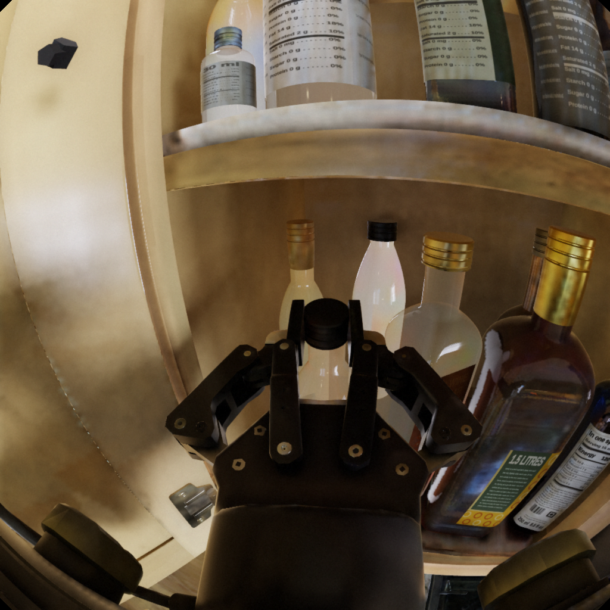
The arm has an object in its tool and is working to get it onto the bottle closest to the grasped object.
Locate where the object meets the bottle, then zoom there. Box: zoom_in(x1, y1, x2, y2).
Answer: zoom_in(280, 280, 380, 380)
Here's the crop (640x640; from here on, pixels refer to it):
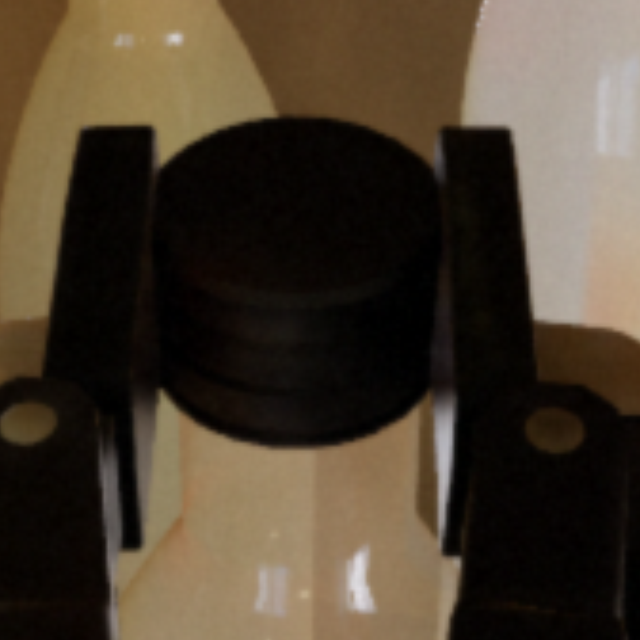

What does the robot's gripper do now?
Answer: Swing the object's upper end 11° away from the camera, pivoting on its leading end. Then push it straight on.
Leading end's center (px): [296, 347]
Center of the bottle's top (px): [299, 387]
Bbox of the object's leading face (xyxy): [150, 255, 443, 450]
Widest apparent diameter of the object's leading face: 293 px
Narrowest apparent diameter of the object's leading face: 195 px
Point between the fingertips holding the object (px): [297, 206]
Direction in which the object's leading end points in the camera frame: [0.05, 0.81, 0.59]
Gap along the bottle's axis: 5 mm
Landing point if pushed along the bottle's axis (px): [296, 389]
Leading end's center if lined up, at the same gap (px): [299, 345]
